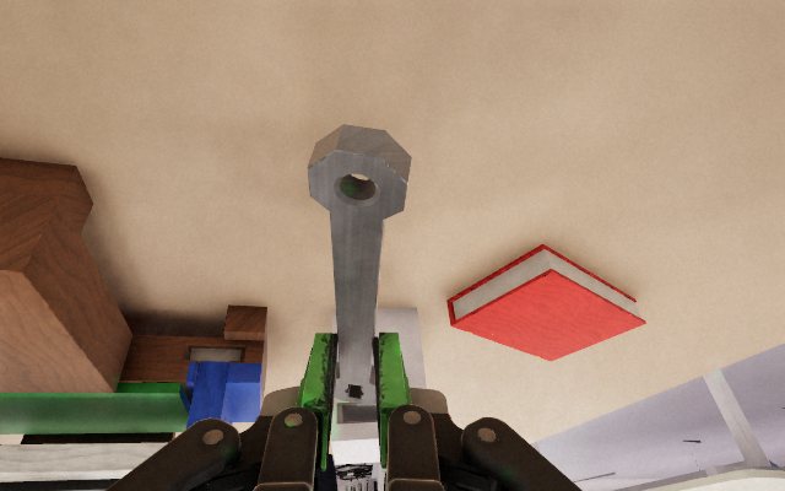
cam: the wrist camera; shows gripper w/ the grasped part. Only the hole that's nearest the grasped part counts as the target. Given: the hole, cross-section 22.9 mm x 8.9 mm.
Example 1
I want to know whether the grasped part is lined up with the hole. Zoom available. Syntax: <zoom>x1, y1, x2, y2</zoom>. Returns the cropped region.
<zoom>300, 310, 440, 450</zoom>
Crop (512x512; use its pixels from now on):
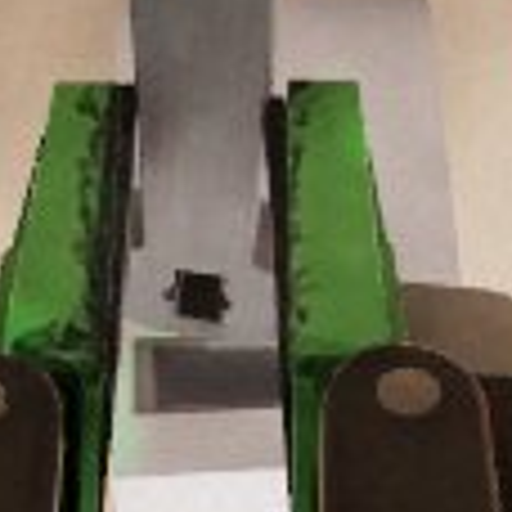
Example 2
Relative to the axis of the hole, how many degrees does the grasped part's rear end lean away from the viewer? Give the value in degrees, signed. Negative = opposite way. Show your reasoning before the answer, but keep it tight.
If it were straight, the grasped part would be seen about 18° from end-on
It's seen about 17° from end-on
Its rear end leans 18 - 17 = 1° toward the viewer, so its leading end points away from the viewer
So: -1
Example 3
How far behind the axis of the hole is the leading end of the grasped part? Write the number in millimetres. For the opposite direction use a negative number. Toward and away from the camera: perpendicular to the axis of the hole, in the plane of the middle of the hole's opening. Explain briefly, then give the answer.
Leading end at (202, 306), hole at (230, 371)
Gap along the axis ≈ 33.4 mm
Pushed straight in, it lands at (204, 383)
Its miss has a component of 11.7 px toward the viewer
Scale that way ≈ 7.1 px/mm
Offset = 11.7 / 7.1 = 1.6 mm
So: -1.6
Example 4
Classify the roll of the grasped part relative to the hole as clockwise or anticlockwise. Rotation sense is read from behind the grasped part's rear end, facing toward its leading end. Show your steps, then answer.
Across its leading end, its midline runs from (144, 297) to (260, 315)
Matched to the hole, that would run from (143, 309) to (261, 303)
So it's rolled about 12° clockwise
So: Clockwise
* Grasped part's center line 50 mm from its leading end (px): (205, 153)
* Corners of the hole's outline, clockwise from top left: (151, 344), (307, 336), (311, 398), (151, 407)
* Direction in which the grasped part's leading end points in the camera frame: [-0.07, 0.59, 0.81]
